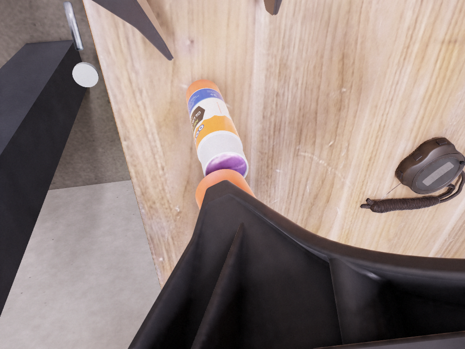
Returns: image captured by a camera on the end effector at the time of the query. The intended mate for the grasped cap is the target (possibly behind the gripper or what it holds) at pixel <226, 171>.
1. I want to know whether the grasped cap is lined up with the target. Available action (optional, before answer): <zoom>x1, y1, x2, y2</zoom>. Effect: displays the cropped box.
<zoom>150, 130, 270, 250</zoom>
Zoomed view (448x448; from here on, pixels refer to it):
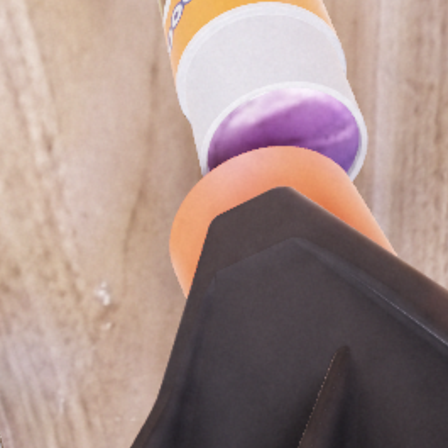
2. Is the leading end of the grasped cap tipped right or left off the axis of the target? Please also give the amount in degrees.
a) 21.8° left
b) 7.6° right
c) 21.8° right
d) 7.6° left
d
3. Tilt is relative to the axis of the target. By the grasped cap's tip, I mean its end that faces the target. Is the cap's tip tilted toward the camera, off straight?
No.
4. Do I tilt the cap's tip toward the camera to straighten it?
Yes.
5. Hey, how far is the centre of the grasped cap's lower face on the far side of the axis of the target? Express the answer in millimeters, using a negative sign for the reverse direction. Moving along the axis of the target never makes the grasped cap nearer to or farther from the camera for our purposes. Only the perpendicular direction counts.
2
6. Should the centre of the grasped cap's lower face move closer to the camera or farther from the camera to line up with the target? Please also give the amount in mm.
Closer, 2 mm
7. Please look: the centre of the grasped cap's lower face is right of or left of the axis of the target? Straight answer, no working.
Left
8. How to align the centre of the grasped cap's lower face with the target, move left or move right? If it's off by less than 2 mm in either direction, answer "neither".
Right
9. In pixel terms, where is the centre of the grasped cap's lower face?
(266, 231)
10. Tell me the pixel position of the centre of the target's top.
(285, 154)
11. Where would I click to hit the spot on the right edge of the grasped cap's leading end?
(357, 196)
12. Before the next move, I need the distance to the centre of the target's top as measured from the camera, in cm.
16.8 cm
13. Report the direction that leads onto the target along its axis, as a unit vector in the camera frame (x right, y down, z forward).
[-0.20, -0.61, 0.77]
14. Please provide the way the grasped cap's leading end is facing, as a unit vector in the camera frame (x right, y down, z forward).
[-0.31, -0.51, 0.80]
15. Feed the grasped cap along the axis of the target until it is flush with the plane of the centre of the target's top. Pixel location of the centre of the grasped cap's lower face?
(251, 177)
